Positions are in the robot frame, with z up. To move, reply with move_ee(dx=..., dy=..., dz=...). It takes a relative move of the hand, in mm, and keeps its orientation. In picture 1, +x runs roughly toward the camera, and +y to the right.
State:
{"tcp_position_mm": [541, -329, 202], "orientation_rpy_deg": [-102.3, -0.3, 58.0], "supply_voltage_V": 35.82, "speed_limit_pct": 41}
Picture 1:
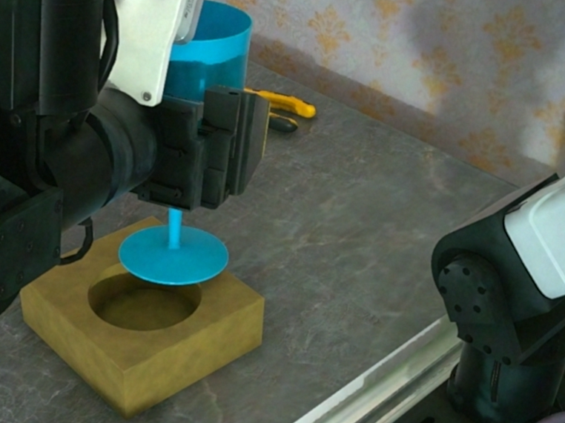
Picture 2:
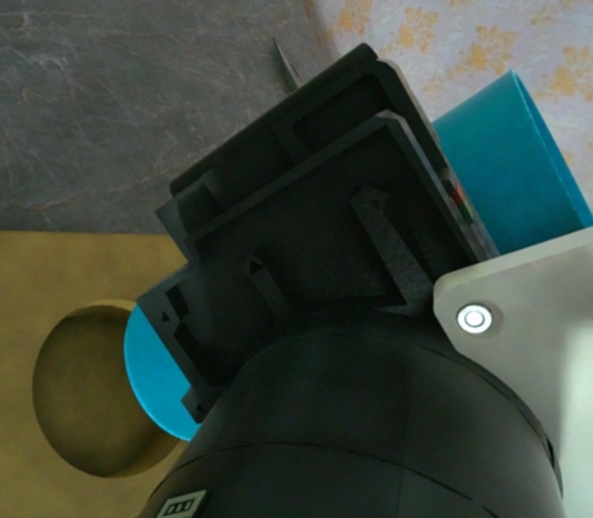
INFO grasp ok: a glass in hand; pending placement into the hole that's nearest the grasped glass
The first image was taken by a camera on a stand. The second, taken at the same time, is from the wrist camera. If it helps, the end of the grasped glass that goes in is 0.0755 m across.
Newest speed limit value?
41%
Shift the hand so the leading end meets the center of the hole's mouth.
move_ee(dx=17, dy=-22, dz=-18)
